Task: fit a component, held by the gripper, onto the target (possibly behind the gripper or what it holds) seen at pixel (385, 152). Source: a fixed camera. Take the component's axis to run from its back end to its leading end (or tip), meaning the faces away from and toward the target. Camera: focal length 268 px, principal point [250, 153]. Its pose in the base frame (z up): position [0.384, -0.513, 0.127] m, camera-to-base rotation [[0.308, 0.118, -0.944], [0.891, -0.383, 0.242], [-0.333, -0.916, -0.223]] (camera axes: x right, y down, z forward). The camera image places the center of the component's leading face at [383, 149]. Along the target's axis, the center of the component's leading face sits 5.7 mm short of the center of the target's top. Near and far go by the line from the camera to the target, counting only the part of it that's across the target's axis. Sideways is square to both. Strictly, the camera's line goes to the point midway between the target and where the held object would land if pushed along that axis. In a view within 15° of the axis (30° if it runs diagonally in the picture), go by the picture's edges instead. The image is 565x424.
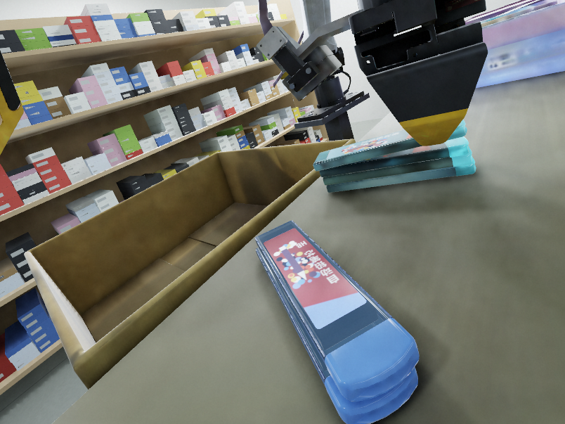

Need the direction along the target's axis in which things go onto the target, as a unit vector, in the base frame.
[0.00, 0.00, -1.00]
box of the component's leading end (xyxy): [316, 126, 466, 170]
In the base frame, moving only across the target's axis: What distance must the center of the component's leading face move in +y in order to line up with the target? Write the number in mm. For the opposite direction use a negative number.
7
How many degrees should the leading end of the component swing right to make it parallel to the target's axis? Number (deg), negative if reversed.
-5
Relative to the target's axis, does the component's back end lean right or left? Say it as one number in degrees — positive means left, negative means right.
5
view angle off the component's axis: 70°
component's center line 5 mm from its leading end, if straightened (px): [381, 144]
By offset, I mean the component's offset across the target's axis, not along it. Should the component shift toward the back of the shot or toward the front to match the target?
Toward the back
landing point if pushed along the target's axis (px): [384, 156]
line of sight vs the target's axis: 70°
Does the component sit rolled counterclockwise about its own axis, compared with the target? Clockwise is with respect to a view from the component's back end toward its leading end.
no
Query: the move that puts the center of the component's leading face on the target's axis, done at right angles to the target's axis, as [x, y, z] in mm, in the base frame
[-5.4, 6.5, 0.0]
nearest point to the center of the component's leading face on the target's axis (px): [384, 146]
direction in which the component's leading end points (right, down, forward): [0.40, 0.90, 0.19]
